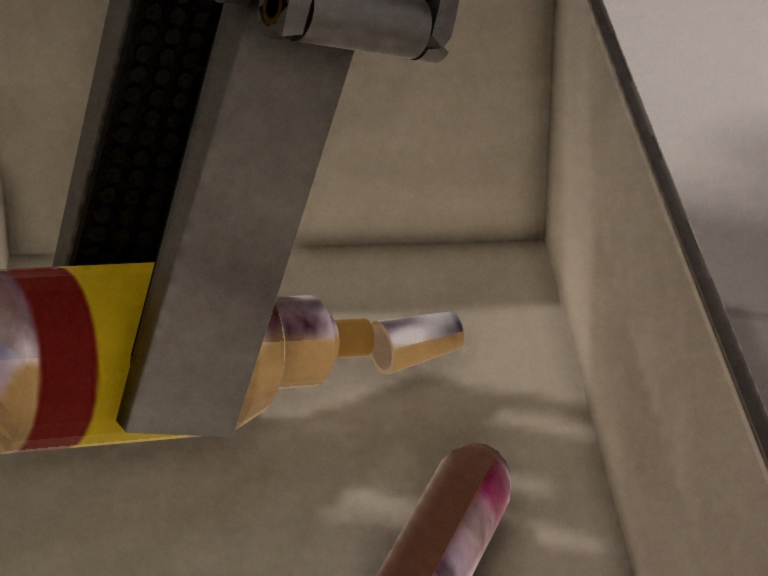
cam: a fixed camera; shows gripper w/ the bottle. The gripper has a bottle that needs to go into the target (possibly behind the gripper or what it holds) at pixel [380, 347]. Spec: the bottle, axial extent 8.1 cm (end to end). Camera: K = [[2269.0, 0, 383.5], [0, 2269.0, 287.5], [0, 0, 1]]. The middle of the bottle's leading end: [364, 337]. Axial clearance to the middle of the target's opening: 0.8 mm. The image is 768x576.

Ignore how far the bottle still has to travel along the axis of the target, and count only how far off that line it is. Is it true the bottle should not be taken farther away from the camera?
Yes
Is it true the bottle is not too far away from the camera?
No
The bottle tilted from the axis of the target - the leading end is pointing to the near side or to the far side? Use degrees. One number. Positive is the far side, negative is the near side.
6
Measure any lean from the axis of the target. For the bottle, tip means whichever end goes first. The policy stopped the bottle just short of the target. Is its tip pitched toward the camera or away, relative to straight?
Its tip is pitched away from the camera.
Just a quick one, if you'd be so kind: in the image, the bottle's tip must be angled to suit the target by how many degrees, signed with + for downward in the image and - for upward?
-8°
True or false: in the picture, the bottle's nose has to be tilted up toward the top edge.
True
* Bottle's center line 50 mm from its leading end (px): [130, 353]
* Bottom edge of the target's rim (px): [386, 370]
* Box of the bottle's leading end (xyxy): [355, 318, 374, 356]
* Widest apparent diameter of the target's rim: 45 px
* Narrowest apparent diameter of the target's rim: 19 px
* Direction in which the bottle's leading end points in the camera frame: [0.86, -0.05, 0.51]
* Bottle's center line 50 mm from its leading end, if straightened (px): [126, 392]
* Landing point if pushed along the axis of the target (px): [368, 336]
